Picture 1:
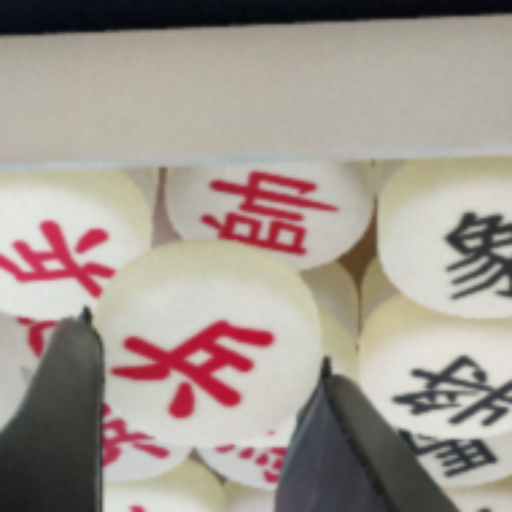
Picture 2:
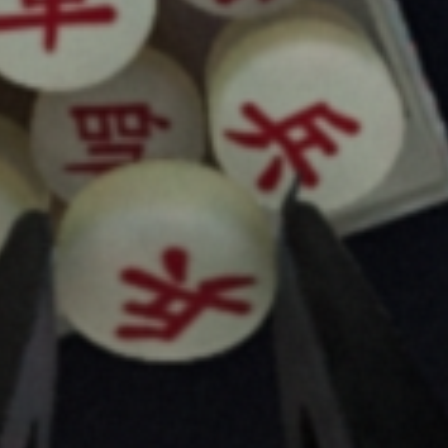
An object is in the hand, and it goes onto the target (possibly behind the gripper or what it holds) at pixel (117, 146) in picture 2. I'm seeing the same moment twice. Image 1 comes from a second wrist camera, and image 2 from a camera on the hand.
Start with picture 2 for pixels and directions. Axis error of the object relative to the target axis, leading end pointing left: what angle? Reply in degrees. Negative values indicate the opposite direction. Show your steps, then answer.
Leading end at (165, 230)
10 mm back along its center line: (164, 302)
If it were straight, that would be at (165, 288)
The difference has a component of 0.3 px left
At about 8.62 px/mm, that's 0.3 / 8.62 = 0.0 mm
Its back end leans asin(0.0 / 10) = 0° that way
Final answer: 0

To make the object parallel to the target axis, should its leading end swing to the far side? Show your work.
If it were straight, the object would be seen about 37° from end-on
It's seen about 49° from end-on
Its back end leans 49 - 37 = 12° to the far side, so its leading end points to the near side
Final answer: yes

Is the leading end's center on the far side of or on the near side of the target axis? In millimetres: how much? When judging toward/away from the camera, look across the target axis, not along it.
0.0 mm

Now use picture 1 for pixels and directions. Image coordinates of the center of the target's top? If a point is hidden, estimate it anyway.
(268, 214)

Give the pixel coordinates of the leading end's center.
(205, 318)

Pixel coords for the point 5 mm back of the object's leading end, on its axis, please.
(206, 347)

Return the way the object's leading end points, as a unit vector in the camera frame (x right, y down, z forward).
[-0.01, -0.58, 0.81]

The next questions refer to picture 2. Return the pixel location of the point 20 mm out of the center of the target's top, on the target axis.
(108, 236)

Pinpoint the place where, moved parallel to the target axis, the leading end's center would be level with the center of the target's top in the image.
(164, 148)

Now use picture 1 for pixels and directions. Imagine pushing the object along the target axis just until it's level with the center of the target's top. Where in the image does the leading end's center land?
(215, 199)

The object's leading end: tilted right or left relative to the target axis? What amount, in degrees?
4° left

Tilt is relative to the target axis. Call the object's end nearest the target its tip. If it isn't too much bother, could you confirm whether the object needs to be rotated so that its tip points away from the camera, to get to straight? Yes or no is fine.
No

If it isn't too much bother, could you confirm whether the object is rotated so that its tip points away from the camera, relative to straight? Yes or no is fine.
Yes

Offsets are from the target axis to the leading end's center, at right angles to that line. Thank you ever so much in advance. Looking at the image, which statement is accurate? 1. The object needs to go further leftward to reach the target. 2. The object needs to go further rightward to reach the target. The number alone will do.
2
